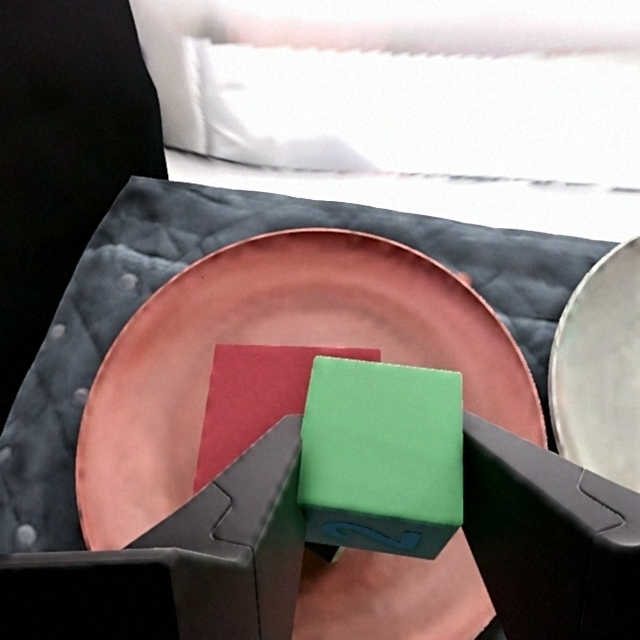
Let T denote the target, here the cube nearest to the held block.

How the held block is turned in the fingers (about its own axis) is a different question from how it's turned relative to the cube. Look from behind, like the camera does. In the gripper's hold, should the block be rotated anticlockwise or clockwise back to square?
It should be rotated anticlockwise by 10.2 degrees.
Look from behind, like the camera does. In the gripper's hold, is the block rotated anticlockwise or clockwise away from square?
It's rotated clockwise by 10.2 degrees.
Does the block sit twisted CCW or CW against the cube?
It sits twisted 4.2° CW.
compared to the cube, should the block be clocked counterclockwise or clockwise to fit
counterclockwise
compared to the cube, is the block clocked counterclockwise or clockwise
clockwise
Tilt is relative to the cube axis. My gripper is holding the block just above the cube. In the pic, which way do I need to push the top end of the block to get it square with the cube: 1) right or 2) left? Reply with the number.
2
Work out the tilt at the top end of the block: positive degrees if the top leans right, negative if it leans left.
+3.4°
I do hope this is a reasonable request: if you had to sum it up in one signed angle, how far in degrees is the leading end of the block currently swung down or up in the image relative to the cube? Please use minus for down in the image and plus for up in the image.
-11.5°
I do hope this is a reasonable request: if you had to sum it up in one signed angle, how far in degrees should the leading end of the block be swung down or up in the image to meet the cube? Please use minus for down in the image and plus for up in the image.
+11.5°
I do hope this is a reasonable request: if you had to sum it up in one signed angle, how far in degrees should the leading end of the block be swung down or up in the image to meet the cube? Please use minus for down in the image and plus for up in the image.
+11.5°
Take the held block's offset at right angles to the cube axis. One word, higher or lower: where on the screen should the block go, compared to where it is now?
higher
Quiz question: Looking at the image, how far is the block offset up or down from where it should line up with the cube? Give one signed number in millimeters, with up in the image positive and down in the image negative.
-17 mm
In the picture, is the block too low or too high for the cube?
It's too low in the picture.
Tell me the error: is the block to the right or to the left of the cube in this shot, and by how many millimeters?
To the right, 22 millimeters
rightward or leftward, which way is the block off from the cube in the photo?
rightward
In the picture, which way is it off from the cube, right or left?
right
